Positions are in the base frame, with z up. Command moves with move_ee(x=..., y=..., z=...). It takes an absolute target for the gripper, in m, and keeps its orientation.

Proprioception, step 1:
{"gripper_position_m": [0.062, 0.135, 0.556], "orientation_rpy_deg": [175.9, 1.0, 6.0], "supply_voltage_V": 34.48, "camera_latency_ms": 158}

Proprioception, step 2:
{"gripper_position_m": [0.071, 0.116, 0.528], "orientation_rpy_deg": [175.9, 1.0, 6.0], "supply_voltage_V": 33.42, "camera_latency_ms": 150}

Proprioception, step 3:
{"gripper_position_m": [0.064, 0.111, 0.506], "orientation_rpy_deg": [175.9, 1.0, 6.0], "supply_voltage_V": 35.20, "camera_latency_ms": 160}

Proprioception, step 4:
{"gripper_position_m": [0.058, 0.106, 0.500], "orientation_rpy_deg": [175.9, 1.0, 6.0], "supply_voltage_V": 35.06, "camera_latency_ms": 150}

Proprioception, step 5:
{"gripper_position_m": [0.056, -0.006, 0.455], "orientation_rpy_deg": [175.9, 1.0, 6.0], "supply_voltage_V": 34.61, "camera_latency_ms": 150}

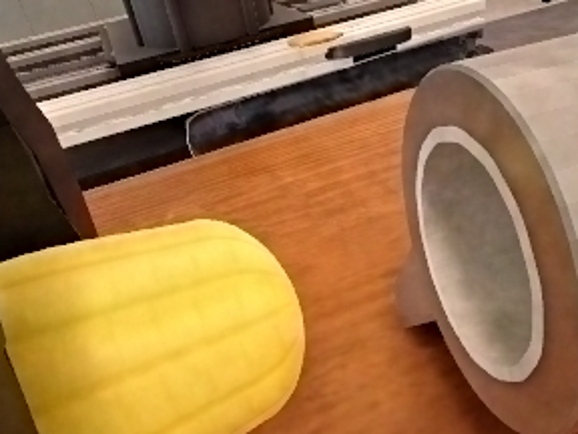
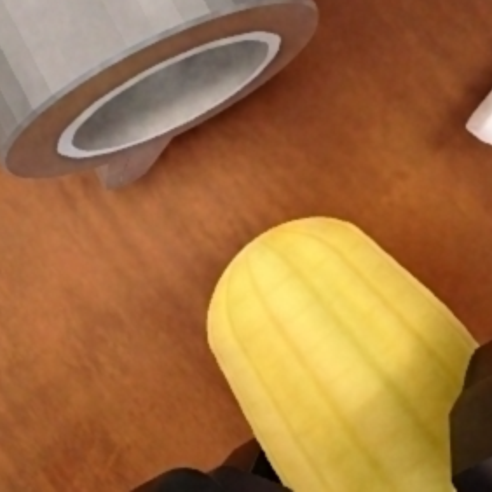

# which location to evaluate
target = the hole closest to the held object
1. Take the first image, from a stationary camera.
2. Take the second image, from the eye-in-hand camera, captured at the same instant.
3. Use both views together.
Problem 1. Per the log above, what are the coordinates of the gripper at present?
[0.056, -0.006, 0.455]
